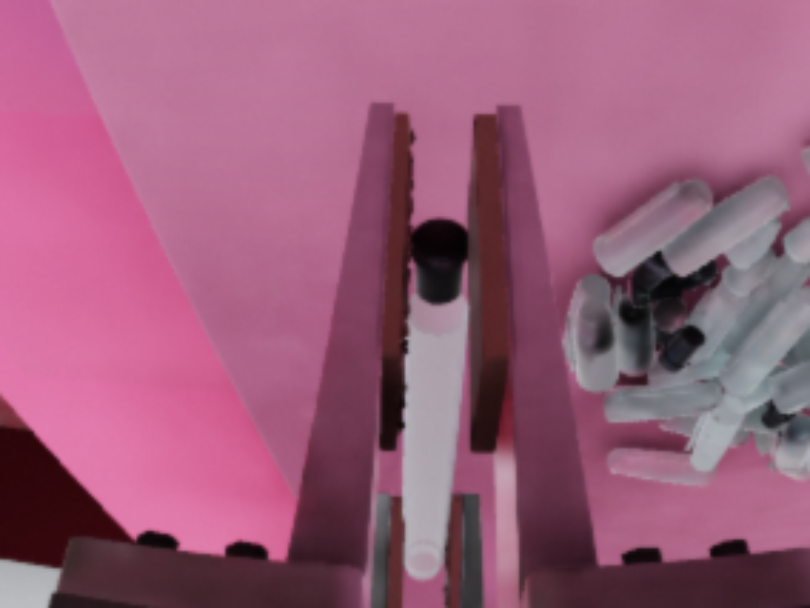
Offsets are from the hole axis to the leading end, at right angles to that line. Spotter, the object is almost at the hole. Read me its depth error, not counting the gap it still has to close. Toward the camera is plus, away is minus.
-3 mm
